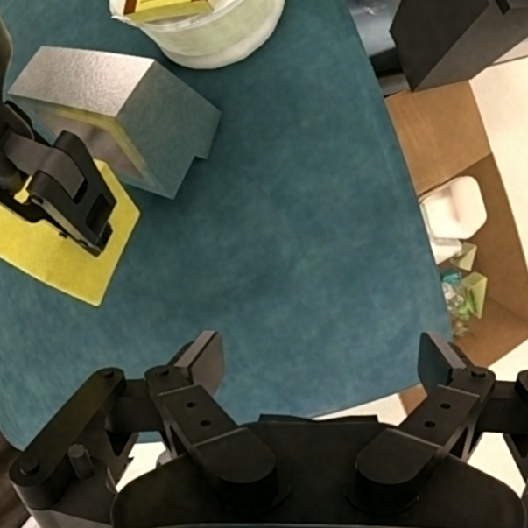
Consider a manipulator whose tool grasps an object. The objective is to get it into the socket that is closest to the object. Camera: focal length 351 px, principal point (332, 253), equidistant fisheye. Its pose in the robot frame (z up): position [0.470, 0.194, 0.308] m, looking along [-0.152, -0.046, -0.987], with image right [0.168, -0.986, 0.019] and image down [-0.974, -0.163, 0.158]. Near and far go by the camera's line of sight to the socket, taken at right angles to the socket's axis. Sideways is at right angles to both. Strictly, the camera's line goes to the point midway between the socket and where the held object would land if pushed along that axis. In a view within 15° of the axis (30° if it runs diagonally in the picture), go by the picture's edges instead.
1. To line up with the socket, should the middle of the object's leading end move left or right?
left
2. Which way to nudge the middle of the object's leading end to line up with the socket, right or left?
left
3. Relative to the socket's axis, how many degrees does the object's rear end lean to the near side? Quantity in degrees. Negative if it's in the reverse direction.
+4
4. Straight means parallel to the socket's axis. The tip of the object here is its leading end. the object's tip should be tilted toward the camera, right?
yes
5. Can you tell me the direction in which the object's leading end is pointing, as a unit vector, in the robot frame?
[0.86, -0.16, -0.48]
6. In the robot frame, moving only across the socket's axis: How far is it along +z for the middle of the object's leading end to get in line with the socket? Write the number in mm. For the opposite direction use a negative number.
+2.1
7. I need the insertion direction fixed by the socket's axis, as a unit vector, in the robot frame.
[0.90, -0.16, -0.40]
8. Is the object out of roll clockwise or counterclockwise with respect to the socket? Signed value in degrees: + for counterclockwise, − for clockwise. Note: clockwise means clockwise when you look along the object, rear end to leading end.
-1
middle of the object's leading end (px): (86, 176)
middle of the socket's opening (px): (89, 145)
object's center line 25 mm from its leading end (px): (68, 208)
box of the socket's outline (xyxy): [30, 108, 147, 180]
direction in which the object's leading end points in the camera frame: [0.29, -0.89, 0.35]
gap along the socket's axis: 20.1 mm
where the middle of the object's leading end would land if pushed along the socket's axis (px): (100, 150)
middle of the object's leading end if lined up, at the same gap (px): (75, 170)
